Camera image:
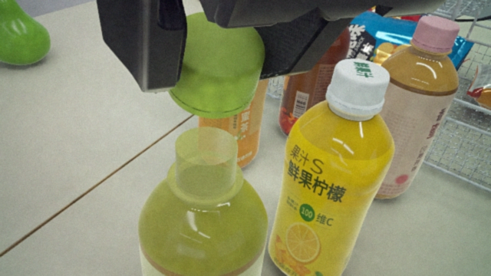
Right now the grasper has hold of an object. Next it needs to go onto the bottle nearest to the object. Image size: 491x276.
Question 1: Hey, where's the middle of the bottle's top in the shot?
(206, 144)
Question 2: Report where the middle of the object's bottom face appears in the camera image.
(211, 83)
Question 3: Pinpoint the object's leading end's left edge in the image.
(166, 79)
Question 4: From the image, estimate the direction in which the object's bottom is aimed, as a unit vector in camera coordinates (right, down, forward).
[-0.17, 0.55, 0.81]
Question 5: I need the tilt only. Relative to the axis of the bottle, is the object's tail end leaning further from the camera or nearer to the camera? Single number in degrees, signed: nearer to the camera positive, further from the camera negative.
+19.0
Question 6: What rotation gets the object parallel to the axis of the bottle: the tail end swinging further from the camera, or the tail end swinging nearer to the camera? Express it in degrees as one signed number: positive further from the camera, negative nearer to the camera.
+19.0
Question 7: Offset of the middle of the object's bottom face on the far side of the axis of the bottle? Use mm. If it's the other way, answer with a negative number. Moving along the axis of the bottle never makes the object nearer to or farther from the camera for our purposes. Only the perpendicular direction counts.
-5
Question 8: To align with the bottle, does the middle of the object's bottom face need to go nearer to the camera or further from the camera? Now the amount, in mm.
further, 5 mm
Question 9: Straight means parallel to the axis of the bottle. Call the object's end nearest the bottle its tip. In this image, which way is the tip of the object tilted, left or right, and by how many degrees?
Left, 4.3 degrees
